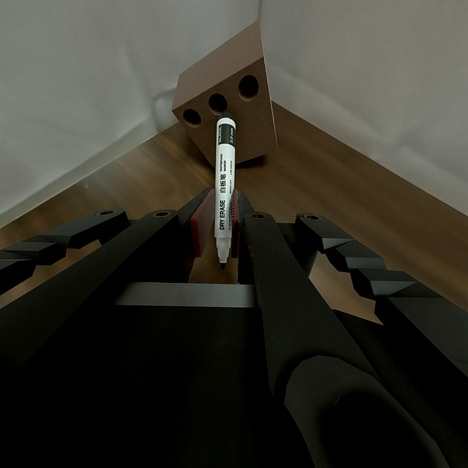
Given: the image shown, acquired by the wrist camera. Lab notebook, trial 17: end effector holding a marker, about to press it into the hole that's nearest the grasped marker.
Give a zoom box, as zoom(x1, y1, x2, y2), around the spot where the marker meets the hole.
zoom(170, 70, 280, 180)
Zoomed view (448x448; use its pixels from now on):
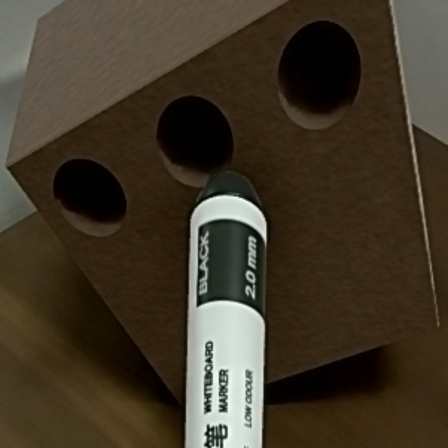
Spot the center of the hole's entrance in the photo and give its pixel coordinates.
(195, 144)
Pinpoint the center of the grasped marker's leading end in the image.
(229, 190)
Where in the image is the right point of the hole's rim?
(233, 150)
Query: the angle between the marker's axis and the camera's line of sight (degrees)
50.2°
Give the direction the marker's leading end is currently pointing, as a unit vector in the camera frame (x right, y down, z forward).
[0.02, -1.00, 0.00]
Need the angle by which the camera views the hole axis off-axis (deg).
29.0°
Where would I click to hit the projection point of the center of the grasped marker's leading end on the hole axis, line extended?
(192, 187)
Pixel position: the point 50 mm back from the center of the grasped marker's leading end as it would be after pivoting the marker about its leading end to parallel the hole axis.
(224, 366)
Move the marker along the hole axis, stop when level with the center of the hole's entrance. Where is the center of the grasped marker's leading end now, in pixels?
(230, 146)
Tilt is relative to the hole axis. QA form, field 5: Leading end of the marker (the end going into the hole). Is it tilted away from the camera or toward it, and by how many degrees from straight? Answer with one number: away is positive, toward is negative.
-18.9°
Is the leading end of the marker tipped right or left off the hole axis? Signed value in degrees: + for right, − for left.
-1.2
